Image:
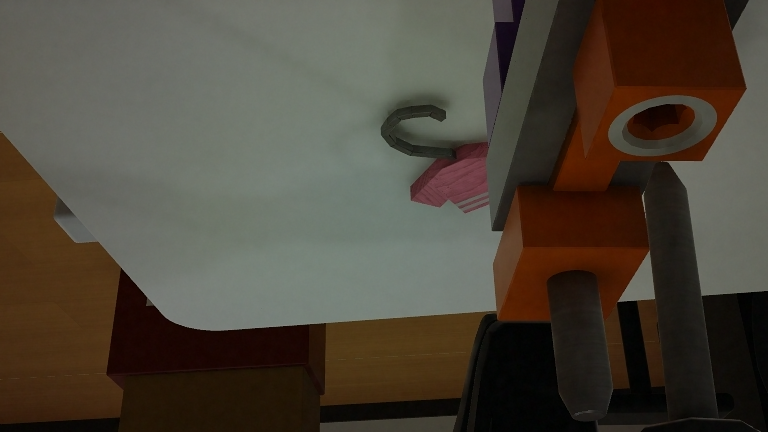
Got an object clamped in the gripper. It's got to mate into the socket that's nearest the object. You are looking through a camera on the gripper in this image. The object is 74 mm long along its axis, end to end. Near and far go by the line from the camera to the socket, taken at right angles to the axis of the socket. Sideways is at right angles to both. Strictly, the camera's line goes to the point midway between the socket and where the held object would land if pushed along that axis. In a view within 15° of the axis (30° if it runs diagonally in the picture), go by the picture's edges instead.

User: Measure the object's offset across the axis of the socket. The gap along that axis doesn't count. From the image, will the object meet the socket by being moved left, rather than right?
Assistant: No
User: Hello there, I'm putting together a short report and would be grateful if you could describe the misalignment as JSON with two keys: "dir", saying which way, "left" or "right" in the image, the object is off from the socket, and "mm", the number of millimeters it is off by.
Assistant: {"dir": "left", "mm": 1.0}
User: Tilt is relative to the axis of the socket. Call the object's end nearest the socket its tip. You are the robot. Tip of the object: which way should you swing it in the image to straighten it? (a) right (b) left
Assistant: b
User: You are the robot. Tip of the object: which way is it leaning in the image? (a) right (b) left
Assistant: a
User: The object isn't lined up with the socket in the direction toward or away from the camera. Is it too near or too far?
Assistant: Too far
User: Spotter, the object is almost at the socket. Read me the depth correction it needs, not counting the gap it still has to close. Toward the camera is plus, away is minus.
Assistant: +5.3 mm
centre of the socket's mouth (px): (661, 127)
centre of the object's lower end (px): (661, 163)
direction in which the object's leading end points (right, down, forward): [0.04, -0.87, 0.49]
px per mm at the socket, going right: 7.4
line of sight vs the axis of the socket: 56.9°
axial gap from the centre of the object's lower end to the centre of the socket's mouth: 2.7 mm
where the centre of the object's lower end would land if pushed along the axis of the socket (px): (658, 148)
